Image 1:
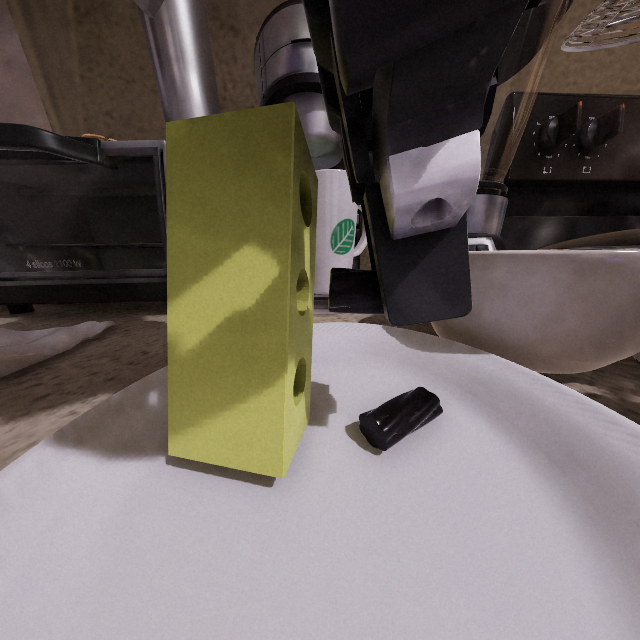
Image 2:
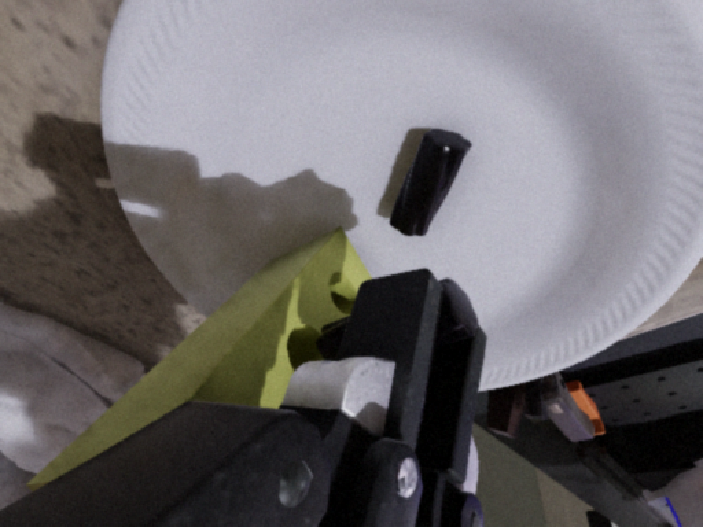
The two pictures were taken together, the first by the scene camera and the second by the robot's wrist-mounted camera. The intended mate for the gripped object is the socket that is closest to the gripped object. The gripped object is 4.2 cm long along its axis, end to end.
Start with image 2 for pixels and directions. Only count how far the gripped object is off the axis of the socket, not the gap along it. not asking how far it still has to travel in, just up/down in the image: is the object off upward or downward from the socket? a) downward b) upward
a

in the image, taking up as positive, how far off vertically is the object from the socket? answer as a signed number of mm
-1.8 mm

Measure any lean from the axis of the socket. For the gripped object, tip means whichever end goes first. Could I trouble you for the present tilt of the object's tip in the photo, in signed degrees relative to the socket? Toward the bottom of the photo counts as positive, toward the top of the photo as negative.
+3°

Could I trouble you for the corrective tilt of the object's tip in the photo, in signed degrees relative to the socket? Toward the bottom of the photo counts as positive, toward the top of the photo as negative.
-3°

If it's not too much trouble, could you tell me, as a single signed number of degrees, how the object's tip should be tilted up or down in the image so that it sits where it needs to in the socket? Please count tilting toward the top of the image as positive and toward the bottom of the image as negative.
+3°
